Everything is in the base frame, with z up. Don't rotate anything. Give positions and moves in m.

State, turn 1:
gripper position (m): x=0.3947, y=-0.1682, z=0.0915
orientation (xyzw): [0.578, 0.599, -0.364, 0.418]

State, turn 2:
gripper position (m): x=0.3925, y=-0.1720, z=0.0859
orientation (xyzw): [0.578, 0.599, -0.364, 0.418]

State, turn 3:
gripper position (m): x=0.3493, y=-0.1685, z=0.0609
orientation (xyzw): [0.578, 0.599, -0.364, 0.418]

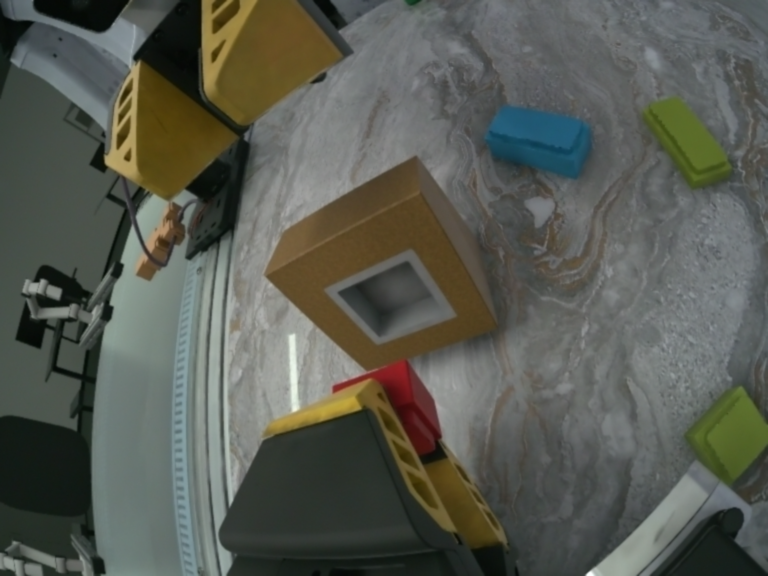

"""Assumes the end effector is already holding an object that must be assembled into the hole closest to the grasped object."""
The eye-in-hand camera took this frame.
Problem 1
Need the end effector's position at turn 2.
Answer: x=0.3925, y=-0.1720, z=0.0859

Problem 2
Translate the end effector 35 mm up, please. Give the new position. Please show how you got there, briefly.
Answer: Now at x=0.3493, y=-0.1685, z=0.0609
Move by x=0.0000, y=0.0000, z=0.0350
x: 0.3493 + 0.0000 = 0.3493
y: -0.1685 + 0.0000 = -0.1685
z: 0.0609 + 0.0350 = 0.0959
Answer: x=0.3493, y=-0.1685, z=0.0959

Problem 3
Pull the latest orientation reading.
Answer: [0.578, 0.599, -0.364, 0.418]
